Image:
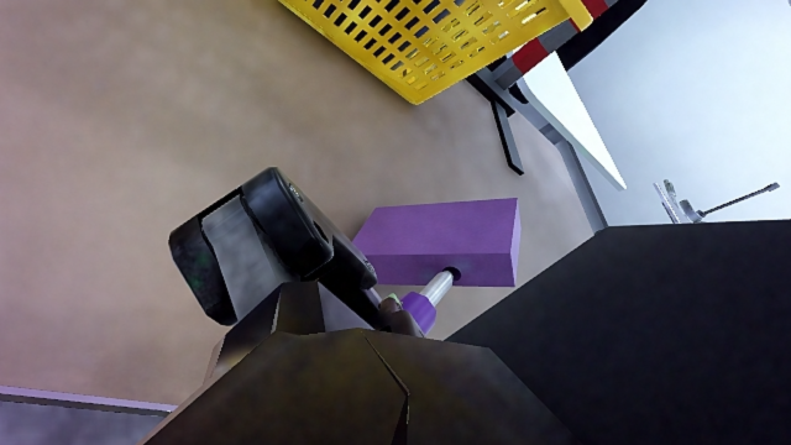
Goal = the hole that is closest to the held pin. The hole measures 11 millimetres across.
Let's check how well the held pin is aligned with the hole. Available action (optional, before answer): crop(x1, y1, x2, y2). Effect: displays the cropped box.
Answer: crop(370, 220, 500, 350)
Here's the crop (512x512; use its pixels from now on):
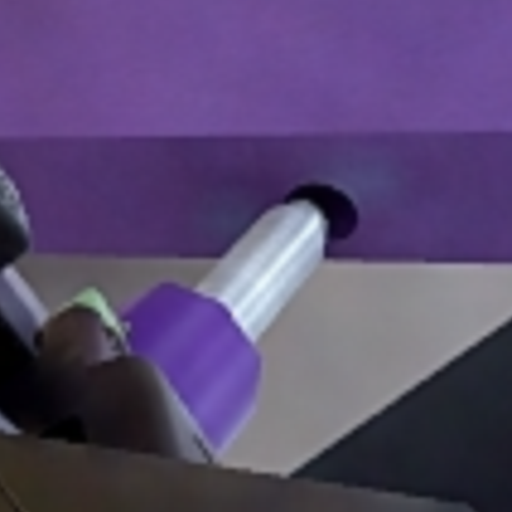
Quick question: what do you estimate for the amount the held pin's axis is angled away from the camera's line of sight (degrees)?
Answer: 37.2°
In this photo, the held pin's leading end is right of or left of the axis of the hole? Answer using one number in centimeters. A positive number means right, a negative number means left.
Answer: -0.2
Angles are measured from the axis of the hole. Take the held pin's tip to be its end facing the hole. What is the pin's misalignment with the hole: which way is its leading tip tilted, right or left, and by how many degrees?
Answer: Right, 13.9 degrees
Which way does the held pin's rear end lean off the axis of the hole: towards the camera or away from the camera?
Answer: Towards
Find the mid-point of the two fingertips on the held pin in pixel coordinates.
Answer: (87,456)
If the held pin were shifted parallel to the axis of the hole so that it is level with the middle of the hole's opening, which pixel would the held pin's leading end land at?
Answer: (315,193)
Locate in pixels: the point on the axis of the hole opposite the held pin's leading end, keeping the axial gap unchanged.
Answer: (312,239)
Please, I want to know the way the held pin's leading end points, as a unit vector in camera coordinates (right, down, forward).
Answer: [0.51, -0.34, 0.79]
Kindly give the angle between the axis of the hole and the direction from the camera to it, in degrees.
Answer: 42.1°
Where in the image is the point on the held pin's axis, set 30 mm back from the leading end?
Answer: (212,328)
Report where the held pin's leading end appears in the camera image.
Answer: (307,220)
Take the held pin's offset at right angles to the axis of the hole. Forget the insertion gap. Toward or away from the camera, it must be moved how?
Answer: Away from the camera
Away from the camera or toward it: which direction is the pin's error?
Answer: Toward the camera.
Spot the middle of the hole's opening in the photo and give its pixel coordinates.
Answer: (321,212)
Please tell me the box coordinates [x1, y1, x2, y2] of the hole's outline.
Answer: [284, 183, 358, 241]
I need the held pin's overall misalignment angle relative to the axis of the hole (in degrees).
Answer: 15.9°
